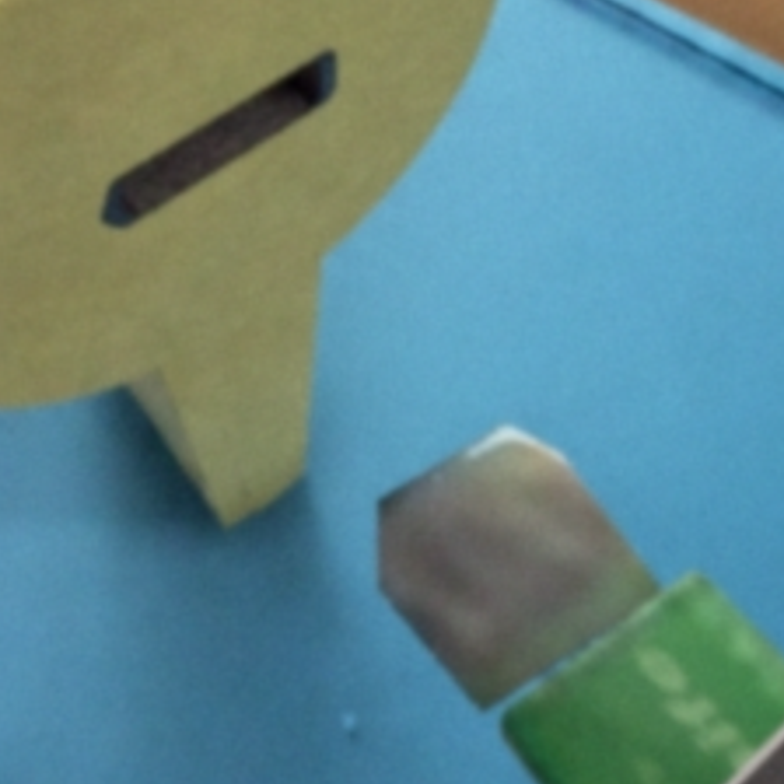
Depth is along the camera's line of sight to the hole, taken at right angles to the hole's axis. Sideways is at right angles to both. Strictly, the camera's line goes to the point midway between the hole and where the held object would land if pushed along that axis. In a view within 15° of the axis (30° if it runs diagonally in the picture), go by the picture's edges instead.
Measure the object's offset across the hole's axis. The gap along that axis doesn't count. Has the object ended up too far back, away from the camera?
Yes

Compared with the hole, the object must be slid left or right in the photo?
Right
